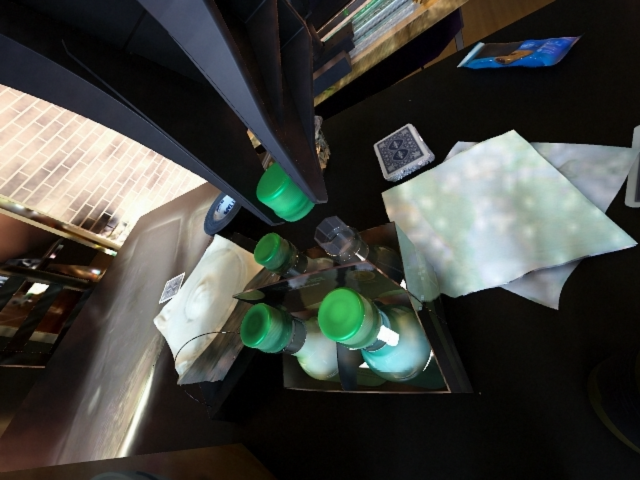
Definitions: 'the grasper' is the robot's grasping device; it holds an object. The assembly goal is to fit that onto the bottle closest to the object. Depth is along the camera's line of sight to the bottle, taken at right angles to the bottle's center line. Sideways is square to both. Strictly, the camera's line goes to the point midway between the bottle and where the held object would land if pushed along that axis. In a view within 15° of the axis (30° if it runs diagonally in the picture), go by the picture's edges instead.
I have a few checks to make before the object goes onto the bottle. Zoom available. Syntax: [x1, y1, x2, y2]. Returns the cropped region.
[250, 140, 380, 270]
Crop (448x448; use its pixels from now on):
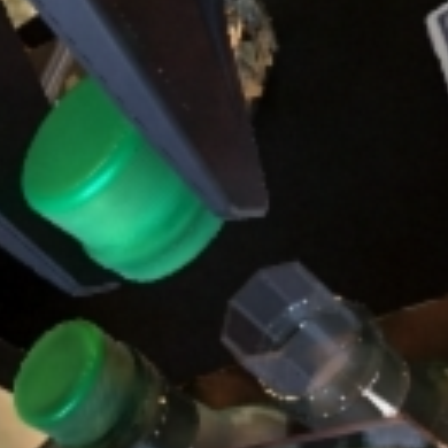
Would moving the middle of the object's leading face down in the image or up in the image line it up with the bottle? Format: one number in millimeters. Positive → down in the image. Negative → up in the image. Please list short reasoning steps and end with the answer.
Leading end at [172, 209], bottle at [268, 311]
Gap along the axis ≈ 28.5 mm
Pushed straight on, it lands at [272, 302]
Its miss has a component of 8.9 px up in the image
Scale that way ≈ 5.66 px/mm
Offset = 8.9 / 5.66 = 1.6 mm
Answer: +1.6
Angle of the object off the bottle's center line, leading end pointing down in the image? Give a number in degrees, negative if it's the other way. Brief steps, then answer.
Leading end at [172, 209]
10 mm back along its center line: [128, 171]
If it were straight, that would be at [129, 169]
The difference has a component of 3.0 px down in the image
At about 6.9 px/mm, that's 3.0 / 6.9 = 0.4 mm
Its tail end leans asin(0.4 / 10) = 2° that way, so its leading end points up in the image
Answer: -2
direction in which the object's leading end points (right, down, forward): [0.59, 0.43, 0.69]
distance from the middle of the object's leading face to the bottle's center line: 1.8 mm
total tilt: 3 degrees
